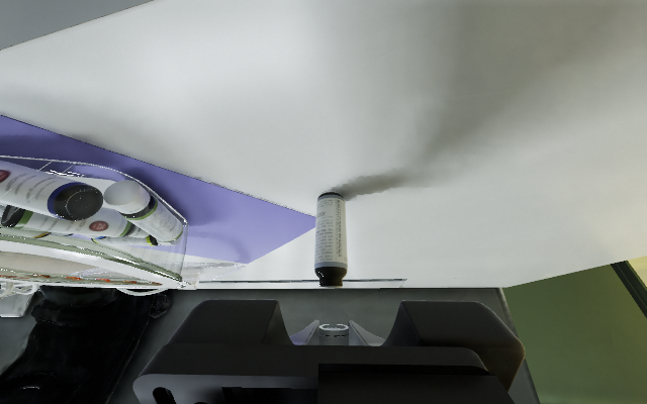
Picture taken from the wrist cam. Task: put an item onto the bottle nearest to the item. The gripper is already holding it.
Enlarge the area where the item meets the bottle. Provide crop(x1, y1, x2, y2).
crop(270, 260, 380, 370)
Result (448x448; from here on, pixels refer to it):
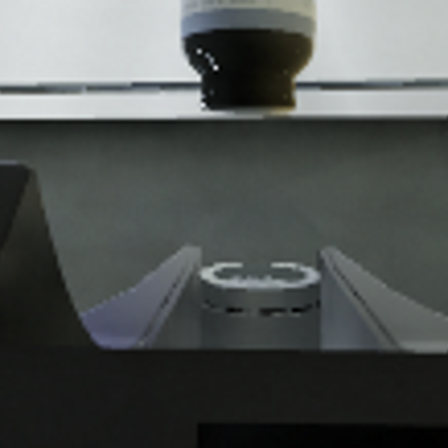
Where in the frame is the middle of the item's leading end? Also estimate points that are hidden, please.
[260, 274]
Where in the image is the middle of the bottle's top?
[248, 108]
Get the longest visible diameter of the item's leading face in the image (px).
123 px
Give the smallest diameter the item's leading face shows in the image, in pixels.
27 px
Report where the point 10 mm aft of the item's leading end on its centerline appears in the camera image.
[260, 342]
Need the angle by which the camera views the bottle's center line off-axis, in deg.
83°
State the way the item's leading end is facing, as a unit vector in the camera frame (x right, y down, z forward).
[0.01, -0.93, 0.36]
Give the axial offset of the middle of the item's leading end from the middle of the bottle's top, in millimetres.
24.4 mm
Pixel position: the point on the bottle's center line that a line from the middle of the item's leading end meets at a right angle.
[247, 278]
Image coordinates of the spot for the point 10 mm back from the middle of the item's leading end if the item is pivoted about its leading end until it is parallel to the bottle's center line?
[260, 344]
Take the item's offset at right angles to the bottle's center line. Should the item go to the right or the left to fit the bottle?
It should go to the left.
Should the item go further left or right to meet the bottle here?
left
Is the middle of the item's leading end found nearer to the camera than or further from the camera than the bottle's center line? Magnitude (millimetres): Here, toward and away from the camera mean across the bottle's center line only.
Can't tell exactly from this view: probably between 8.0 mm further and 30.0 mm further. A closer look or another angle would help.
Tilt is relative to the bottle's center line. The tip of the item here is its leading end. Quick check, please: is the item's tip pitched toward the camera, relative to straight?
Yes
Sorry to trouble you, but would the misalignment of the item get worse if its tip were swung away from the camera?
No
